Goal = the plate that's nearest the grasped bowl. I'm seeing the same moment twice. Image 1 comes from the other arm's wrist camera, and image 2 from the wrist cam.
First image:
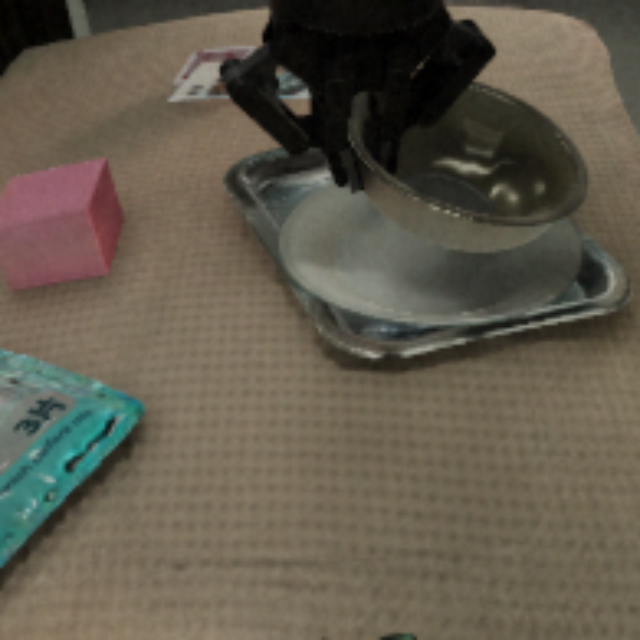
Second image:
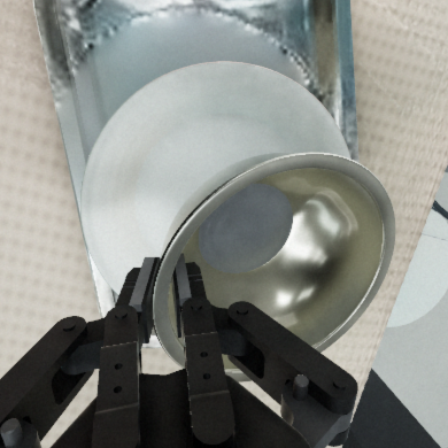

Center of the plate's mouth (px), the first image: (432, 234)
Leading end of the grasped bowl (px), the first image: (445, 206)
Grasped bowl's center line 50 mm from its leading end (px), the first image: (469, 145)
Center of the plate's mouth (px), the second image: (230, 207)
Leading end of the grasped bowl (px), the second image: (247, 229)
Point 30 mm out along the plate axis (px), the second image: (240, 219)
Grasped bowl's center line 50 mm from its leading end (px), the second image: (284, 277)
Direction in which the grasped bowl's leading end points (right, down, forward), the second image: [-0.40, -0.42, 0.81]
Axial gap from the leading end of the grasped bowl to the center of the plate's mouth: 25.4 mm
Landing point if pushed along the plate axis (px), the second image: (237, 218)
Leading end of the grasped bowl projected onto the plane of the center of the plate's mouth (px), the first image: (444, 239)
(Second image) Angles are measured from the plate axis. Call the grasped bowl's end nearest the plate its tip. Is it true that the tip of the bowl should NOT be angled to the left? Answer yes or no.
yes
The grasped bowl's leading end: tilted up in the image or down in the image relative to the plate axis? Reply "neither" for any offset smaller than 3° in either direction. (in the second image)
Up
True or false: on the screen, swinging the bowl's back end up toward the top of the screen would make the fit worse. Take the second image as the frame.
False
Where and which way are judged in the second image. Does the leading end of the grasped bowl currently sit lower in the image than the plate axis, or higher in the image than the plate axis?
Lower
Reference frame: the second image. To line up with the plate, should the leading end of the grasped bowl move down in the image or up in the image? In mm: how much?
Up, 7.9 mm
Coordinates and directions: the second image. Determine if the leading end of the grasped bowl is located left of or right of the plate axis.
Right
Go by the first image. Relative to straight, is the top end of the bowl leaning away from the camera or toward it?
It leans 9 degrees toward the camera.
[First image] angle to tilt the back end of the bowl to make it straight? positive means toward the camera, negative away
-9°
